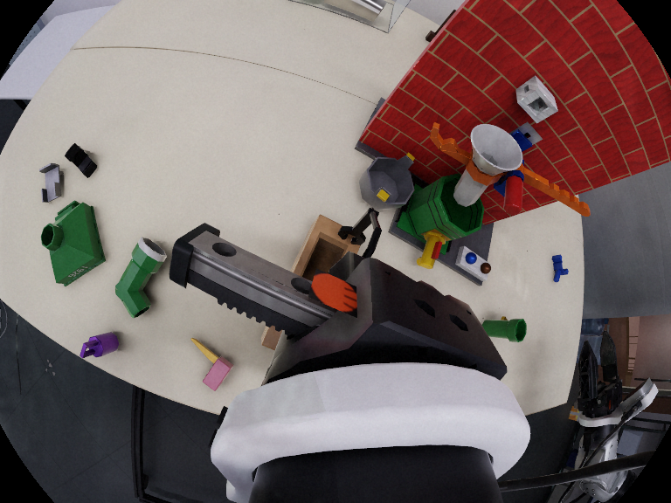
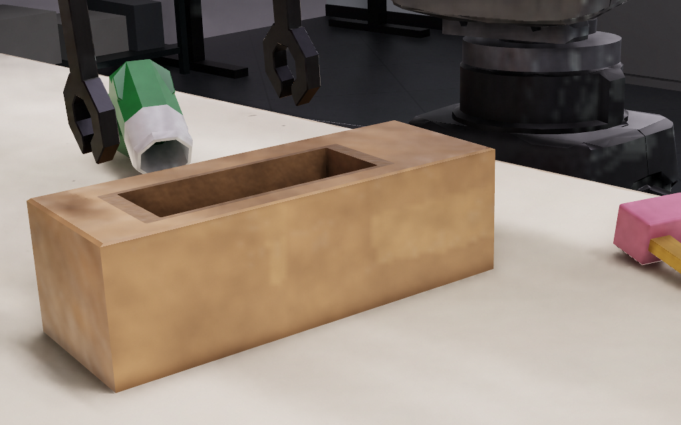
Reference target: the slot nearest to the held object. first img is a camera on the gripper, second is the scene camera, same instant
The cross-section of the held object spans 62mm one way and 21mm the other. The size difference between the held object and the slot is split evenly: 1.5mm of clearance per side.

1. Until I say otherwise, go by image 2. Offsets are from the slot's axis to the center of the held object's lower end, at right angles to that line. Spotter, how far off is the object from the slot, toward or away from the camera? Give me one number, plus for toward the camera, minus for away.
-2.5 mm
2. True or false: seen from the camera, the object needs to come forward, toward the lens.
True
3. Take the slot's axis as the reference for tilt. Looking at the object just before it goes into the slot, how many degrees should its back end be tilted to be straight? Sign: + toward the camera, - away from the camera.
-7°
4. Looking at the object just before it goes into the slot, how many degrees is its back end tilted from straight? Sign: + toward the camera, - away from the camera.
+7°
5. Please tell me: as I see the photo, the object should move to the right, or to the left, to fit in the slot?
To the right
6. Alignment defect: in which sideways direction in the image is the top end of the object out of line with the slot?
Left
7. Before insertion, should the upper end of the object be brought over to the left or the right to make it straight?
right
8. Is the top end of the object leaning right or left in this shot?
Left.
